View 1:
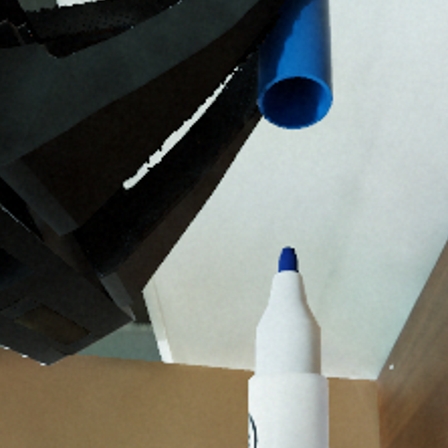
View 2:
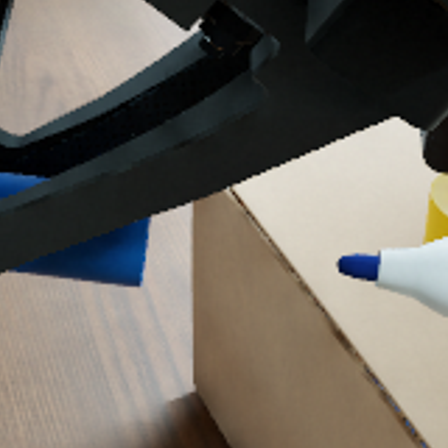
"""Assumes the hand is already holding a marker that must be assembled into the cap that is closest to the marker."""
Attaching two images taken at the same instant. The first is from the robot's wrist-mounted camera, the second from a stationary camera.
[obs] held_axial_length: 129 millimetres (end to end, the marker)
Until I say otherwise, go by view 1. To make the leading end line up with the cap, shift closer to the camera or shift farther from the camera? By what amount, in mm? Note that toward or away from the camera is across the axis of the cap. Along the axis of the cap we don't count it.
3 mm closer

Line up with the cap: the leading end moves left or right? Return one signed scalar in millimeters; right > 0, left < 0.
2

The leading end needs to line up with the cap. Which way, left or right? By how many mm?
2 mm right
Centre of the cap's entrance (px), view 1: [295, 103]
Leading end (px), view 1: [288, 246]
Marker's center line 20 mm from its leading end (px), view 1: [288, 342]
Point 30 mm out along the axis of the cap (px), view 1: [297, 242]
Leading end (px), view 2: [335, 263]
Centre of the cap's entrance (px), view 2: [147, 239]
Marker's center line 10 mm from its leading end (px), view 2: [399, 270]
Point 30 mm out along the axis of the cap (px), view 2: [337, 262]
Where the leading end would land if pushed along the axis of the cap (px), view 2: [146, 240]
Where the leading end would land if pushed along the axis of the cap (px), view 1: [286, 115]

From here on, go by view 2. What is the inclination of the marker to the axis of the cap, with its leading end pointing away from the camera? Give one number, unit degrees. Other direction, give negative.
0
